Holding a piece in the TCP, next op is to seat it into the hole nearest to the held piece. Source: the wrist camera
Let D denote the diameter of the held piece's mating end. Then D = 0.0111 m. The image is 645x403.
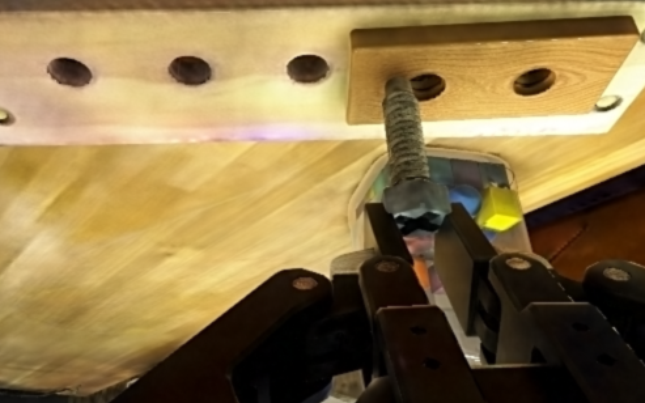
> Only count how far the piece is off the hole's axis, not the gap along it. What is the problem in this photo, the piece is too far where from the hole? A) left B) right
A
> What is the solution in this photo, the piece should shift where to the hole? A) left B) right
B
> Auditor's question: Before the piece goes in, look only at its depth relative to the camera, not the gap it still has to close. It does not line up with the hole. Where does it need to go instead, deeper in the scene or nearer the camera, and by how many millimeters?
Deeper in the scene, 7.4 mm
